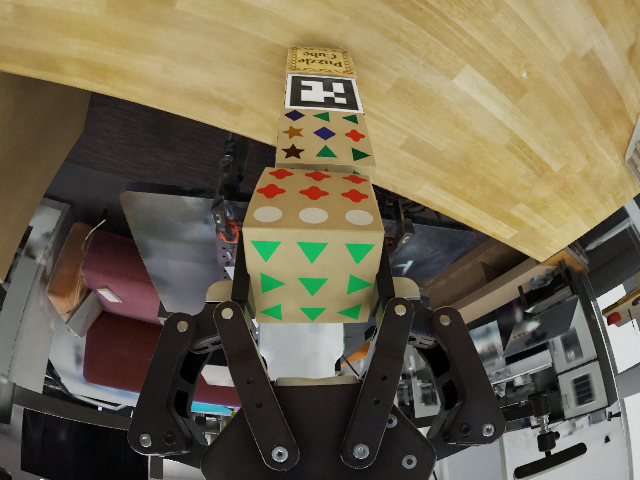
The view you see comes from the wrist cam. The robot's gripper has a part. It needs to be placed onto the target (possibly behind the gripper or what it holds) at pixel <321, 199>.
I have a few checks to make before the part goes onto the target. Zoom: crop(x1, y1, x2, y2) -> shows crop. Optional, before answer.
crop(140, 100, 440, 400)
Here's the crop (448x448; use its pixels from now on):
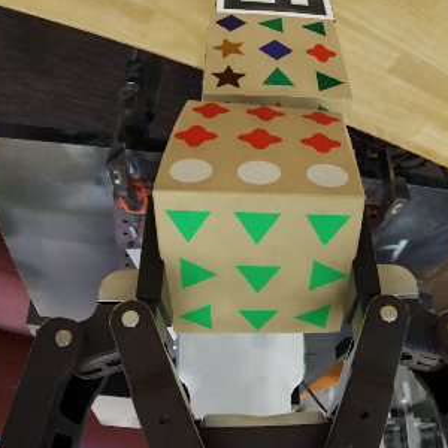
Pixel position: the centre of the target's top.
[271, 148]
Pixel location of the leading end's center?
[256, 171]
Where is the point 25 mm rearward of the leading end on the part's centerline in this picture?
[257, 210]
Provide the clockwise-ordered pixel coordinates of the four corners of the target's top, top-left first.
[200, 93], [354, 101], [326, 192], [202, 189]
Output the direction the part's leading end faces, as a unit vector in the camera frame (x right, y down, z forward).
[-0.04, -0.59, 0.81]
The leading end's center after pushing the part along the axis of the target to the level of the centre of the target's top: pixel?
[255, 143]
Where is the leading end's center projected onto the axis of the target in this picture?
[272, 176]
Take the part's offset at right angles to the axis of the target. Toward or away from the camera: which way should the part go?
Away from the camera
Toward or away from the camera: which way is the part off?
Toward the camera
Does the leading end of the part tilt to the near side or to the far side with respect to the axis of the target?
Far side
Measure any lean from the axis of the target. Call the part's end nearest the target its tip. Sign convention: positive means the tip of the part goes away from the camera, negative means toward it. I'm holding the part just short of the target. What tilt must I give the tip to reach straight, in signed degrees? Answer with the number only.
-19
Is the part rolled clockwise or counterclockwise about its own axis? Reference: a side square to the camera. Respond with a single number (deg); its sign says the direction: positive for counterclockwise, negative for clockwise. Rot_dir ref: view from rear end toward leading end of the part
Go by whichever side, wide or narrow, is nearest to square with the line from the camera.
-7
